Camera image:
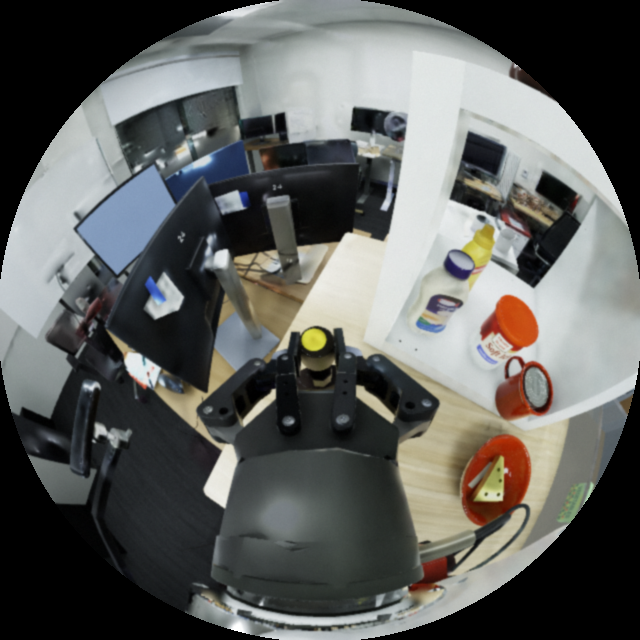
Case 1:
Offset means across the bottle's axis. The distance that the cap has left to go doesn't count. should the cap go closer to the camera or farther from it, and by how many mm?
closer to the camera, 3.2 mm
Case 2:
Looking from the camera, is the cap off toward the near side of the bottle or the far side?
Far side
